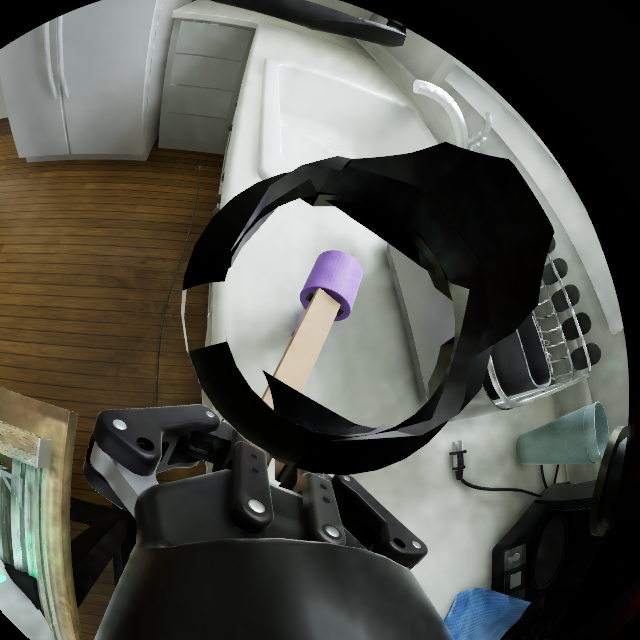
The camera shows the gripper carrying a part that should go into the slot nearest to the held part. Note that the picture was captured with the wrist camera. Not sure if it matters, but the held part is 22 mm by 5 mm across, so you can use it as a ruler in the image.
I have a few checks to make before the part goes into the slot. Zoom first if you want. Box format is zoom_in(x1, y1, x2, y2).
zoom_in(250, 230, 400, 380)
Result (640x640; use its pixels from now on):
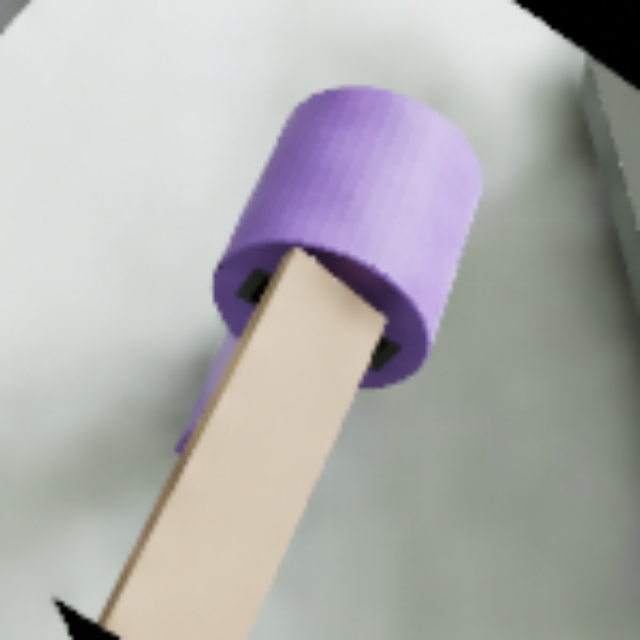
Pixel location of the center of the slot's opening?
x=318, y=320
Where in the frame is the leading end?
x=335, y=288
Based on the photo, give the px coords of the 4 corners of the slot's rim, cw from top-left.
x=266, y=275, x=389, y=343, x=367, y=364, x=248, y=299
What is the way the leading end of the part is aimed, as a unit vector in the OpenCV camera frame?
[0.36, -0.77, 0.53]
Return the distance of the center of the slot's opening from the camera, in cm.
24.3 cm
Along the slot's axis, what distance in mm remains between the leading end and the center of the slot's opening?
1.9 mm
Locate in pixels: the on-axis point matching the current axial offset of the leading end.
x=315, y=328
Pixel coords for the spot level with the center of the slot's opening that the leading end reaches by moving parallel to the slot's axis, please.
x=338, y=280
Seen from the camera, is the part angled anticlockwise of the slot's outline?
No
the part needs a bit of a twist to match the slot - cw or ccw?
ccw
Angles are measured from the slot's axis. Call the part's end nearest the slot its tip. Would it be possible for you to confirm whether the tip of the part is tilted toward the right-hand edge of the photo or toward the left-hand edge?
It is tilted toward the right-hand edge.
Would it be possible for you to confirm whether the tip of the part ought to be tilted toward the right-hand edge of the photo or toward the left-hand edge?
It ought to be tilted toward the left-hand edge.
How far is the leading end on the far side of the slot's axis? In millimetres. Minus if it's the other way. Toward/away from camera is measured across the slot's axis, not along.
-14.3
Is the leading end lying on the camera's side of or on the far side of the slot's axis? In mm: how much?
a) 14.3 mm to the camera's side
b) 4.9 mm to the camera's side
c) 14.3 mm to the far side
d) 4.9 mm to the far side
a
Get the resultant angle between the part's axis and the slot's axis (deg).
3
